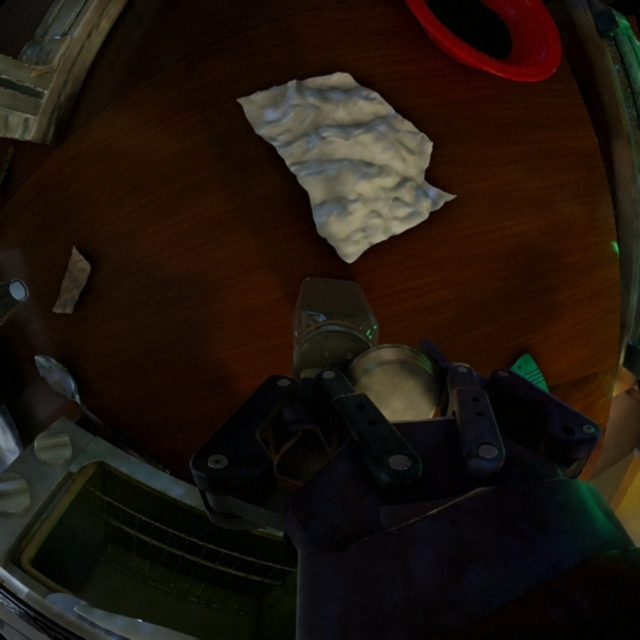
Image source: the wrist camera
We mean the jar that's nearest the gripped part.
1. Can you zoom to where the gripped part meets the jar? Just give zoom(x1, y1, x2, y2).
zoom(250, 250, 510, 510)
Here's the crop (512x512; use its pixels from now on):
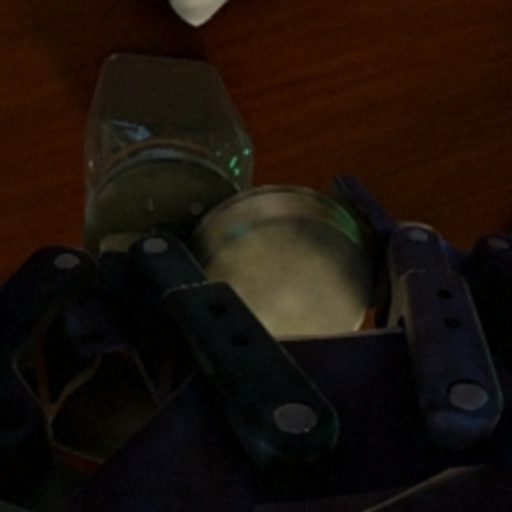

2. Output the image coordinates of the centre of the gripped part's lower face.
(275, 271)

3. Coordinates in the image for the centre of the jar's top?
(170, 245)

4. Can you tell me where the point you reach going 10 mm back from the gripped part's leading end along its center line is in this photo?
(284, 296)

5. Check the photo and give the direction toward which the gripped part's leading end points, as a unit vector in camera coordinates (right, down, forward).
[0.00, -0.38, 0.93]

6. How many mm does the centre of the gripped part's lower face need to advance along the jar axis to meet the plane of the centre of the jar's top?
2 mm

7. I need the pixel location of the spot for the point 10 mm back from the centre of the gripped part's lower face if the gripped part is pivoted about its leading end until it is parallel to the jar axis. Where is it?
(285, 293)

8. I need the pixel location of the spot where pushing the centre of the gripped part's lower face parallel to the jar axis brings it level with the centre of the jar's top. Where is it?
(273, 266)

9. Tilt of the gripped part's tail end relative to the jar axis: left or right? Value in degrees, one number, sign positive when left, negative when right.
2.3

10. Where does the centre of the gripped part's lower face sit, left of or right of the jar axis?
Right

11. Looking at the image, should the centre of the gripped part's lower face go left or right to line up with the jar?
Left

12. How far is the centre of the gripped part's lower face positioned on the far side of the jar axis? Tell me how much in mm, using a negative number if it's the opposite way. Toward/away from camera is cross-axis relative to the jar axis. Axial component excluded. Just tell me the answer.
14

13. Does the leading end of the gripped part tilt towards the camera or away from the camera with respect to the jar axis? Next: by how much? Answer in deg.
Towards, 4.3°

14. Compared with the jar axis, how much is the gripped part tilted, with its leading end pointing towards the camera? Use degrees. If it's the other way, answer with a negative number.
4.3

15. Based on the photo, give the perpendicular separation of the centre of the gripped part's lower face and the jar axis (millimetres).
26 mm
